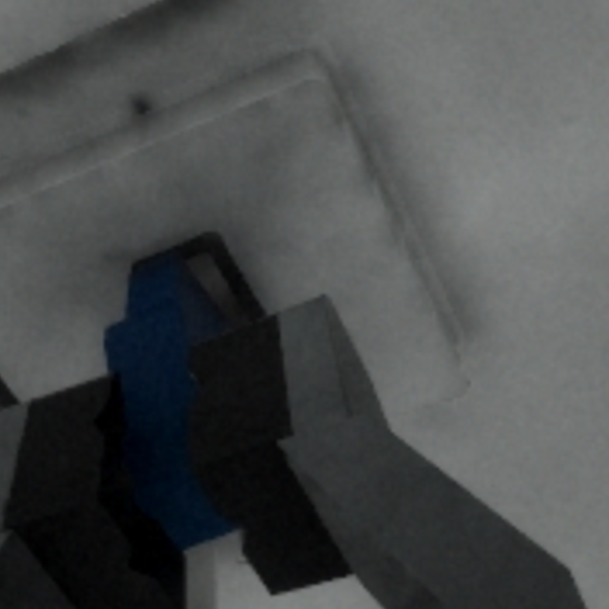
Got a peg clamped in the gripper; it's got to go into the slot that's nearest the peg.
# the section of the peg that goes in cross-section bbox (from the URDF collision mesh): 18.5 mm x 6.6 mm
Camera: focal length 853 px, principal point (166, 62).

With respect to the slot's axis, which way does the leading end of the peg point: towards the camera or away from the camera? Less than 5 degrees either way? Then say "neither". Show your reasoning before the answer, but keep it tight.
If it were straight, the peg would be seen about 41° from end-on
It's seen about 42° from end-on
Its tail end leans 42 - 41 = 1° away from the camera, so its leading end points towards the camera
So: neither
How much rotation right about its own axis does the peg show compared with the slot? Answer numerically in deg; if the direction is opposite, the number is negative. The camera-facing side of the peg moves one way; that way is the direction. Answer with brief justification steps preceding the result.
Across its leading end, its midline runs from (168, 323) to (215, 302)
Matched to the slot, that would run from (167, 321) to (216, 303)
So it's rolled about 4° left
So: -4
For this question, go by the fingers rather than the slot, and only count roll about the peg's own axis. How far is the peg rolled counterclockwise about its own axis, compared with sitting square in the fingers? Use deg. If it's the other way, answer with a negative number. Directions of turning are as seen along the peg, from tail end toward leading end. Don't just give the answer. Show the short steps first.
Across its leading end, its midline runs from (168, 323) to (215, 302)
Square in the fingers, that would run from (167, 321) to (216, 304)
So it's rolled about 5° counterclockwise
So: 5
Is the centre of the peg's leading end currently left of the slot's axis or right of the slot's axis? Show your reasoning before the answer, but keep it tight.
Leading end at (191, 312), slot at (215, 319)
Gap along the axis ≈ 0.8 mm
Pushed straight in, it lands at (192, 308)
Its miss has a component of 23.3 px left
Scale that way ≈ 8.1 px/mm
Offset = 23.3 / 8.1 = 2.9 mm
So: Left
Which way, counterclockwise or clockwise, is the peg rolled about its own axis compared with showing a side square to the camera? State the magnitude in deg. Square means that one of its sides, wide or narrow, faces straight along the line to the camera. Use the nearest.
Counterclockwise, 30 degrees
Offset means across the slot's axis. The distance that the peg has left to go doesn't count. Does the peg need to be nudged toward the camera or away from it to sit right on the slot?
Away from it
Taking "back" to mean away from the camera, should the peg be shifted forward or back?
back
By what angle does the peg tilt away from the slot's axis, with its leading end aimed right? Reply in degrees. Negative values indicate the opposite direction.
-1
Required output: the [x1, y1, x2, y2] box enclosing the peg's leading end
[128, 249, 251, 371]
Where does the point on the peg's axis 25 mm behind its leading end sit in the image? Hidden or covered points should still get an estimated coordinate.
(193, 495)
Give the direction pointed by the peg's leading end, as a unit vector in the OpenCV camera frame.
[0.02, -0.44, 0.90]
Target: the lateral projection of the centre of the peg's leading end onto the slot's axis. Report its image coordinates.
(215, 323)
